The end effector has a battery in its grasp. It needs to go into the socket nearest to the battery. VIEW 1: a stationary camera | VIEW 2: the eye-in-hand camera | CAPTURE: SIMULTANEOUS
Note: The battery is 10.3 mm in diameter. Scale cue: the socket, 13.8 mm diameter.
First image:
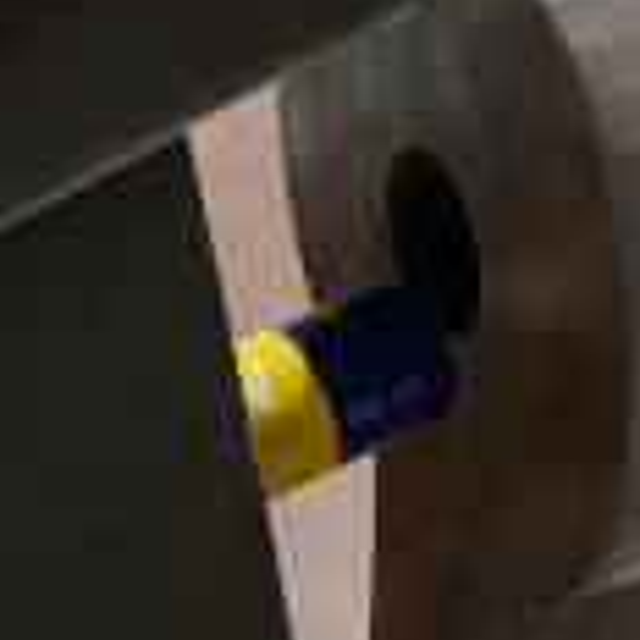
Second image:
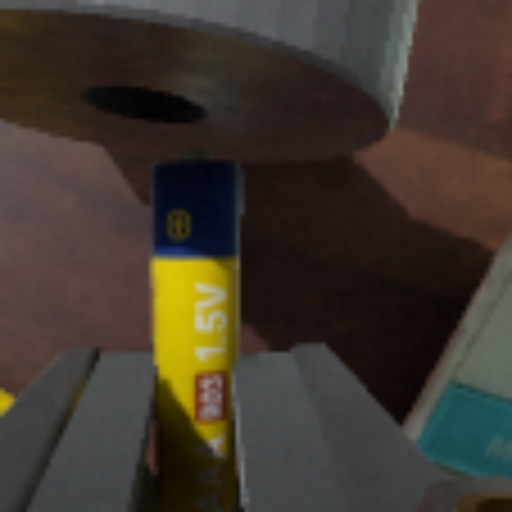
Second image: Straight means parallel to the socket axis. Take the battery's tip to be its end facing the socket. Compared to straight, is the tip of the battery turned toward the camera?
Yes

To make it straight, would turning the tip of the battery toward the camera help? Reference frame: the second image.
No

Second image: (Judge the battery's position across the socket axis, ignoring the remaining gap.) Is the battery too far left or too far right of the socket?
right

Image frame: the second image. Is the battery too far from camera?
Yes

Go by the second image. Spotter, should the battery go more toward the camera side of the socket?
Yes

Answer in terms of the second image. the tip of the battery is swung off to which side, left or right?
left

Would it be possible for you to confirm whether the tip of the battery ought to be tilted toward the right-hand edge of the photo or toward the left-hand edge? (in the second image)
It ought to be tilted toward the right-hand edge.
